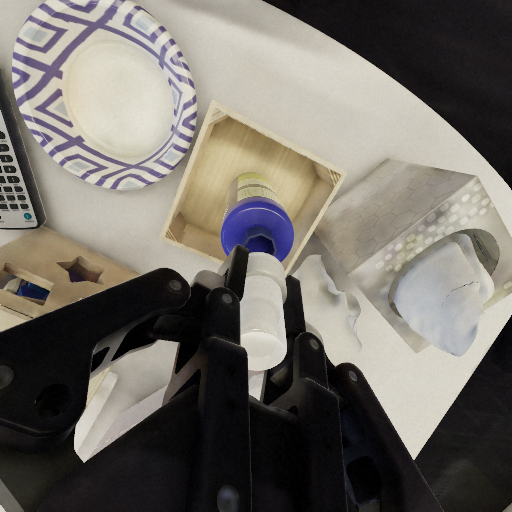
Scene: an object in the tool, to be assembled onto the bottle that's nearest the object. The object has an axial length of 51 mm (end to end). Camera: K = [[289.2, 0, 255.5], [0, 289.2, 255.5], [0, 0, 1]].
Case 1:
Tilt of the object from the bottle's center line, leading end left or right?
Right
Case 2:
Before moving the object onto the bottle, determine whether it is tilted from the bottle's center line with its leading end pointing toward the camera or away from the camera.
Toward
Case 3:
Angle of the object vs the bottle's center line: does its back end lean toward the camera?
No
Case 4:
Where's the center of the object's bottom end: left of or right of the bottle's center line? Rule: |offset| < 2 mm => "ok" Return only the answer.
Left
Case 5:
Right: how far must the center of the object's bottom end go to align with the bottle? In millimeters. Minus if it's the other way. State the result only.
3.1
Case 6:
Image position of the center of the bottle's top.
(259, 249)
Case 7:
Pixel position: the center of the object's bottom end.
(257, 275)
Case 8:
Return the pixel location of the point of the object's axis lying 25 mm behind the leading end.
(257, 306)
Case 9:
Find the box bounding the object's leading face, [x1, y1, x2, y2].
[231, 251, 284, 297]
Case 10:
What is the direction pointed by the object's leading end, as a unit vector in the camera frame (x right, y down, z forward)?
[0.01, -0.48, 0.88]
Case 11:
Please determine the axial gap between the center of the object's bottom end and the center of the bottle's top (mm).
33.9 mm
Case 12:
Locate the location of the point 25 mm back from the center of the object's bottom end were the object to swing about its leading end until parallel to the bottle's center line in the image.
(261, 302)
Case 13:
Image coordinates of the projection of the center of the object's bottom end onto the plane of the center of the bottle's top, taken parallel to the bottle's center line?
(254, 249)
